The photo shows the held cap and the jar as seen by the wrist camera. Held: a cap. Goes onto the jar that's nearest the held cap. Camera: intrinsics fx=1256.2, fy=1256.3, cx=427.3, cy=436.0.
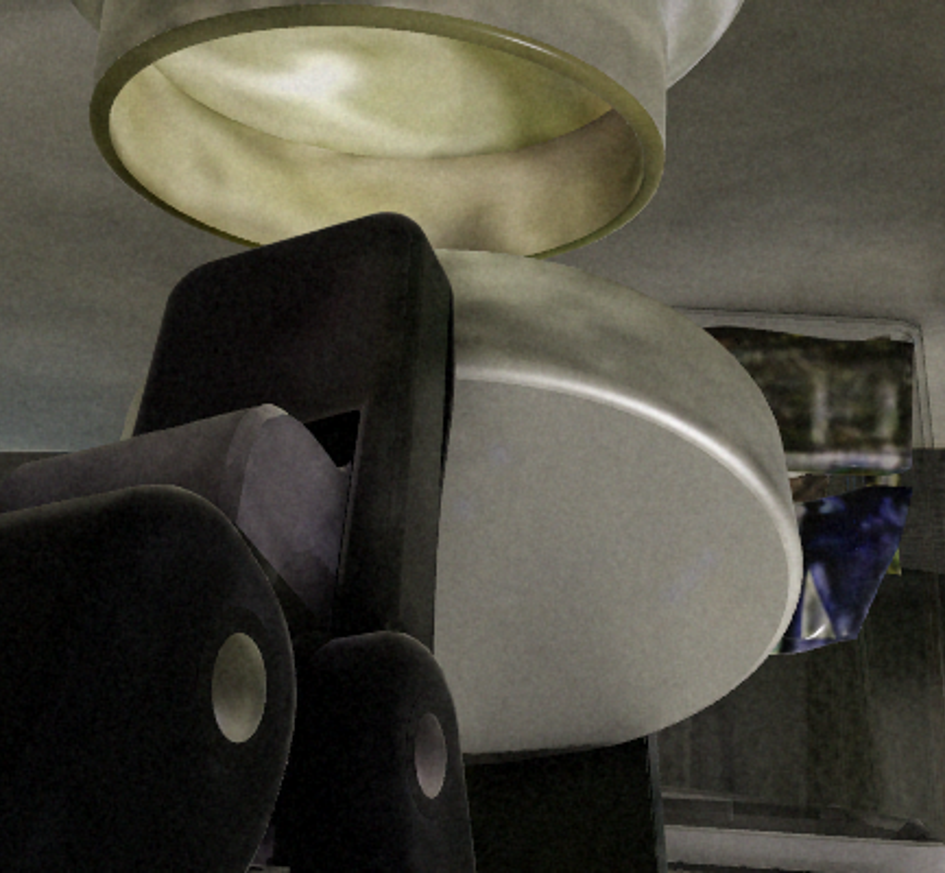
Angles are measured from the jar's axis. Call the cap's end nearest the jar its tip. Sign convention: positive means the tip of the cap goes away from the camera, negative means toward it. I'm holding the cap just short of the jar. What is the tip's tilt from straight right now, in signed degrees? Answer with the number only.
28
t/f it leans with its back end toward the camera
true
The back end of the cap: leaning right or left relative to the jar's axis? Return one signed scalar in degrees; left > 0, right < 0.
0
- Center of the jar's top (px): (377, 173)
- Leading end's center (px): (449, 497)
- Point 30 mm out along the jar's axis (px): (355, 450)
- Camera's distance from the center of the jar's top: 13.5 cm
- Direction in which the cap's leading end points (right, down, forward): [0.04, -0.75, 0.66]
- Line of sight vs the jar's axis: 65 deg
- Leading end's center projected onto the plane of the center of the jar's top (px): (469, 177)
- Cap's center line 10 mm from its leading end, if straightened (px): (443, 599)
